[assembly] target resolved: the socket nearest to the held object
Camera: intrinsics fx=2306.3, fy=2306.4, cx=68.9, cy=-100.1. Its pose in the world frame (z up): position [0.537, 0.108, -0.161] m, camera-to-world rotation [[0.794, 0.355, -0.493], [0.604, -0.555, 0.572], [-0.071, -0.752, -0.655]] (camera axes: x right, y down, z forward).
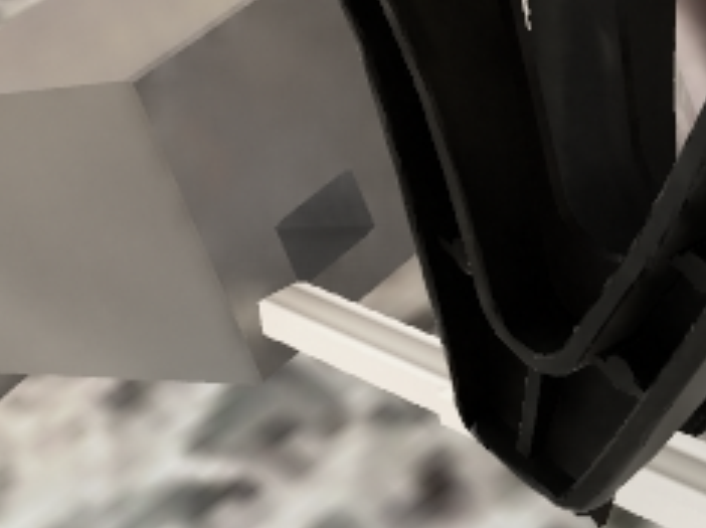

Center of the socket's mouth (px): (326, 226)
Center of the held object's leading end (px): (279, 305)
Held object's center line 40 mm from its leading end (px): (623, 456)
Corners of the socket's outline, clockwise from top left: (274, 225), (349, 166), (376, 227), (301, 288)
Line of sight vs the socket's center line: 44 degrees
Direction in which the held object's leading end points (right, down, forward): [-0.58, -0.15, 0.80]
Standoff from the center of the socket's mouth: 0.2 cm
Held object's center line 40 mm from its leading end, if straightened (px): (638, 308)
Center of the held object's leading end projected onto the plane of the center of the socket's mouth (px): (264, 305)
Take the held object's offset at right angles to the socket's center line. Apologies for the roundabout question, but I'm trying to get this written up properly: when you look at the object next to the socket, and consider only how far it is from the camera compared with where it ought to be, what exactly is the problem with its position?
It's too close to the camera
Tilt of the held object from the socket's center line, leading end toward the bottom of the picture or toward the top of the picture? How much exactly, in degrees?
Up, 16 degrees
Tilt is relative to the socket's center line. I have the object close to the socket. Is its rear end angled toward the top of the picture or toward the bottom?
Bottom
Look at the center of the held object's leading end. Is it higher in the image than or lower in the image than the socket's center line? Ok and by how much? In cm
Lower, 0.7 cm
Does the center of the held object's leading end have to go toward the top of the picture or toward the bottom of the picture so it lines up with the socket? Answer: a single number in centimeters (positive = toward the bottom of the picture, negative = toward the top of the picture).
-0.7
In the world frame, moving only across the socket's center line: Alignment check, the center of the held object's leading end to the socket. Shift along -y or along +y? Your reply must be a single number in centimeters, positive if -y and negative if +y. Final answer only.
-1.1
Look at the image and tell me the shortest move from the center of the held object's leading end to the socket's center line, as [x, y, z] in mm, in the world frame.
[-0.3, 10.7, 0.4]
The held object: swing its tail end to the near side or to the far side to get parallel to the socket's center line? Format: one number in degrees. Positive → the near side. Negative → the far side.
-1
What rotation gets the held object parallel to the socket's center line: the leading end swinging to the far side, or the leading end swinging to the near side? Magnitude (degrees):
Near side, 1 degree
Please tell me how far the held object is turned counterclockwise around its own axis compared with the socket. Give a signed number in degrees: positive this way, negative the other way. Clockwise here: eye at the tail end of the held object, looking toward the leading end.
-7
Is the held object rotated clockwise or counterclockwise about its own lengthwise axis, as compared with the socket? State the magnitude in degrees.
Clockwise, 7 degrees
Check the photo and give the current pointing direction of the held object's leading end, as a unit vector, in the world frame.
[-0.91, 0.19, -0.37]
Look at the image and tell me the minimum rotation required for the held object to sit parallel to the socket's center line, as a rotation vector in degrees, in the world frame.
[-6, -12, 9]
